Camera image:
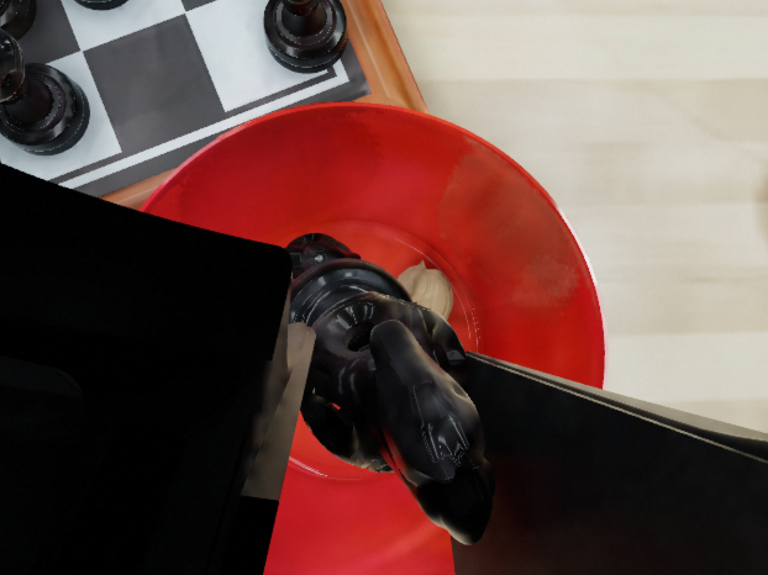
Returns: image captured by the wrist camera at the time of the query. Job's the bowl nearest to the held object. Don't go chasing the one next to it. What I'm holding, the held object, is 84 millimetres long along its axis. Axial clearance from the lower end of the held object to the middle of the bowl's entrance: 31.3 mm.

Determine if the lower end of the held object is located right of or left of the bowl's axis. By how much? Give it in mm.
2 mm left
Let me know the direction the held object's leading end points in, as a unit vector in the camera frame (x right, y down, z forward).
[-0.17, -0.08, 0.98]
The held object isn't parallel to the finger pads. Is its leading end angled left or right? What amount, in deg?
3.1° left
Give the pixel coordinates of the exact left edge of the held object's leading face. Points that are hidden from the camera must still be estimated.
(273, 330)
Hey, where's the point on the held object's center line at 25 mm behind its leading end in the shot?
(361, 350)
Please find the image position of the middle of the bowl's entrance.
(354, 351)
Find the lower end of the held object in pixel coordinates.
(346, 329)
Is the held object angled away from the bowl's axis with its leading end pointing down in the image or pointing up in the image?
up
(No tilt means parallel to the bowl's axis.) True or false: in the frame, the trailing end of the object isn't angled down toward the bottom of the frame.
False
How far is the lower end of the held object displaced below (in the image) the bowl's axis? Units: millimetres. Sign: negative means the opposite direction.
-6
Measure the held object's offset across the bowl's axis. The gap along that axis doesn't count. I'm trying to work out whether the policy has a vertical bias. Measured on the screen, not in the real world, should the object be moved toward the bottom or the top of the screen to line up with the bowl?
Bottom
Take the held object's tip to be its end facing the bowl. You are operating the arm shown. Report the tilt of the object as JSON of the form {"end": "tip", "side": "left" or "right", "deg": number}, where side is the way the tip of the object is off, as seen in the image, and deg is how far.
{"end": "tip", "side": "left", "deg": 6.5}
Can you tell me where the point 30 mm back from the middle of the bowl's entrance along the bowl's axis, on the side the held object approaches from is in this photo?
(356, 355)
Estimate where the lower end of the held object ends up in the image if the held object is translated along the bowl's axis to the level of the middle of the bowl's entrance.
(346, 330)
